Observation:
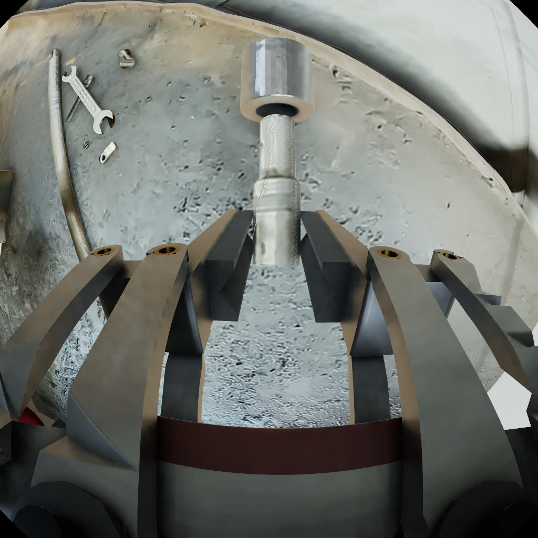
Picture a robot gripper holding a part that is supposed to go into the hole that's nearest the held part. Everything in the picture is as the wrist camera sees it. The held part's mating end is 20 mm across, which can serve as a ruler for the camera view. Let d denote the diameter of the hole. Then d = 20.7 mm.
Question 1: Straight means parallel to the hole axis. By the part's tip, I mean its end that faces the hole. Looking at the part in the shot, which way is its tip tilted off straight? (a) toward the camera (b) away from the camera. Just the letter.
b
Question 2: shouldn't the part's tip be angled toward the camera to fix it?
yes
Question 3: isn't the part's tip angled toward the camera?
no
